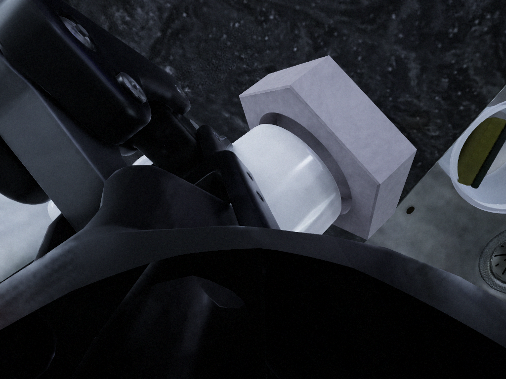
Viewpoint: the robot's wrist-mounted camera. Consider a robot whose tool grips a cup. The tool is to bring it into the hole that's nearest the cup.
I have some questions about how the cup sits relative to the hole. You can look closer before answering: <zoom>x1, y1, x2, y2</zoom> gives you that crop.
<zoom>190, 50, 410, 270</zoom>
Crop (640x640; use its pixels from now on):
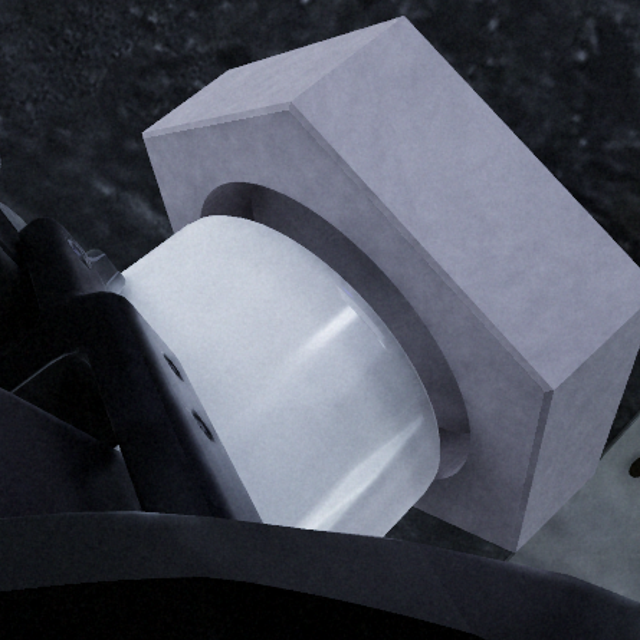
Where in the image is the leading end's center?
[303, 357]
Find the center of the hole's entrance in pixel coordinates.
[321, 339]
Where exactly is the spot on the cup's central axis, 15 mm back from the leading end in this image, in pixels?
[248, 406]
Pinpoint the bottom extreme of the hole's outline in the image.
[442, 478]
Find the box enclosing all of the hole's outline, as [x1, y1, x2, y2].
[200, 181, 469, 478]
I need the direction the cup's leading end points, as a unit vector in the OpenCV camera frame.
[0.73, -0.62, 0.28]
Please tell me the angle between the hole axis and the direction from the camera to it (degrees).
67.2
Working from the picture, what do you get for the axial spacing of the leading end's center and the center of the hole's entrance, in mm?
4
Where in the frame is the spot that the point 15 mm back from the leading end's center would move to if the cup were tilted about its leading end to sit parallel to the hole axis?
[246, 406]
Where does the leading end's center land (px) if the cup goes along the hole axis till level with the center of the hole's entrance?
[320, 343]
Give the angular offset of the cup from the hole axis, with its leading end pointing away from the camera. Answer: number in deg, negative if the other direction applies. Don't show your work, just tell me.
3.4
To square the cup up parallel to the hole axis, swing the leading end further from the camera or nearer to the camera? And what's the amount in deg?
3.4° nearer
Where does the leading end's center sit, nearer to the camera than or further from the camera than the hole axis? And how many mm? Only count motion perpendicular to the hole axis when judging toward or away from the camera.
2 mm further
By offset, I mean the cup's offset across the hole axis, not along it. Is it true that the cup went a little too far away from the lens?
Yes
